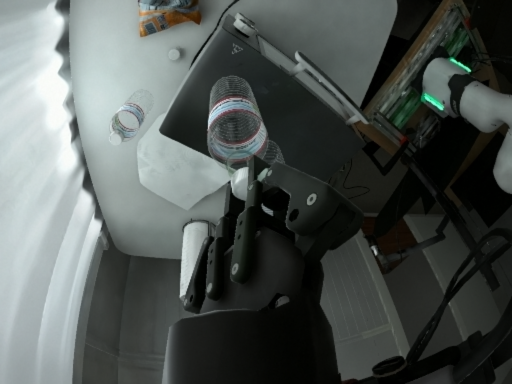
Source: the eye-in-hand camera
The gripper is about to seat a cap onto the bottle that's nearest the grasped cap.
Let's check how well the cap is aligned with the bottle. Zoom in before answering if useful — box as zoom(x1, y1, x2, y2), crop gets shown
zoom(200, 120, 300, 220)
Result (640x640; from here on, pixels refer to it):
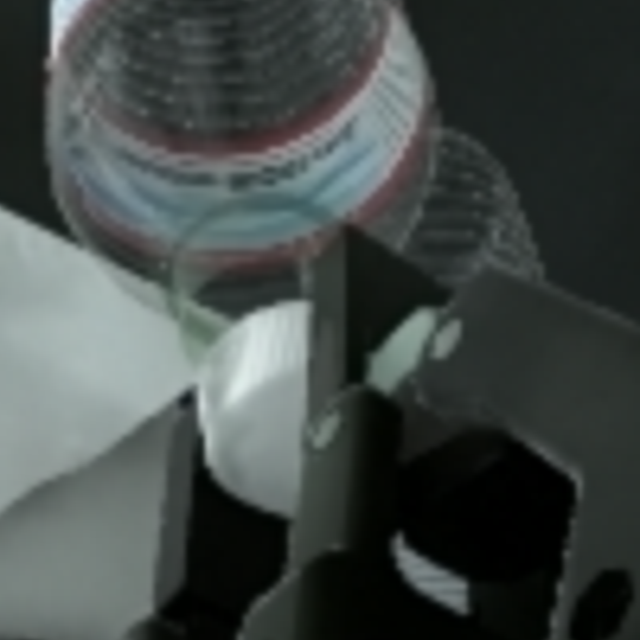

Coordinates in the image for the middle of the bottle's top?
(261, 279)

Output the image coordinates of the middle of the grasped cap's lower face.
(304, 384)

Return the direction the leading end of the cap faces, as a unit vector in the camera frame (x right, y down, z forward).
[-0.16, -0.70, 0.69]

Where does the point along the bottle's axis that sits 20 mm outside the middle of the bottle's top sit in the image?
(274, 372)

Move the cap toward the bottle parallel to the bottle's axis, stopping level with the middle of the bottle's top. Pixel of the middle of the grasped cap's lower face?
(285, 265)

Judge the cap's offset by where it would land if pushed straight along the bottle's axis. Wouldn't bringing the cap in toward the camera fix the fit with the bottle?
No
